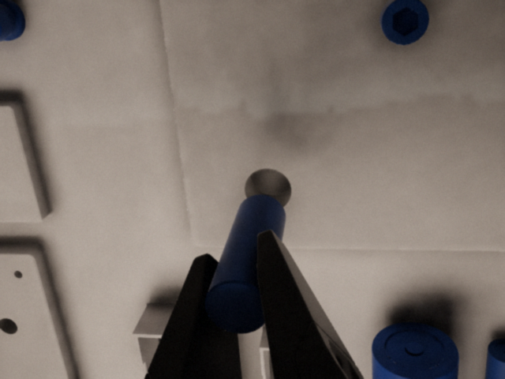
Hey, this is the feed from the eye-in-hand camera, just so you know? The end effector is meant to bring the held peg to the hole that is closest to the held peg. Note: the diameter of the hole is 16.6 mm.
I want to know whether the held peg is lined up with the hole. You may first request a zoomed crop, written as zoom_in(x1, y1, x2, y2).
zoom_in(160, 130, 380, 350)
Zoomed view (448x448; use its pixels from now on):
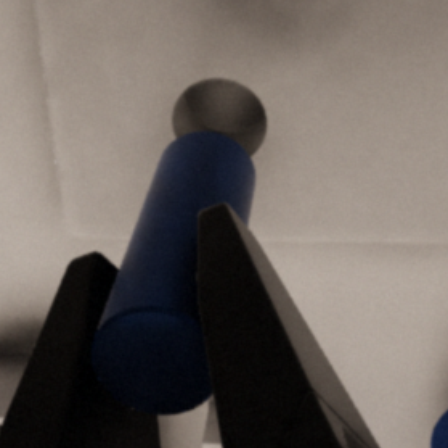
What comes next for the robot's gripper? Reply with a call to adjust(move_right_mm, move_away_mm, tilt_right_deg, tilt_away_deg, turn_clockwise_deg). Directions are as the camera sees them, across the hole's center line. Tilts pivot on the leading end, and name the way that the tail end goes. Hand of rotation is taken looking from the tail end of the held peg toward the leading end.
adjust(-0.3, 0.1, 0, 0, 0)
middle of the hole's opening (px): [219, 122]
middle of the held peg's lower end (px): [206, 175]
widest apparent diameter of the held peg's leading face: 99 px
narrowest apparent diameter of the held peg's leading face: 87 px
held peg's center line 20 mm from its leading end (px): [189, 239]
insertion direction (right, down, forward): [0.15, -0.42, 0.90]
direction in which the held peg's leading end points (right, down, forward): [0.14, -0.41, 0.90]
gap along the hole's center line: 19.9 mm
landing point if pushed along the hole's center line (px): [221, 122]
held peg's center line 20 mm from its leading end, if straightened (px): [188, 239]
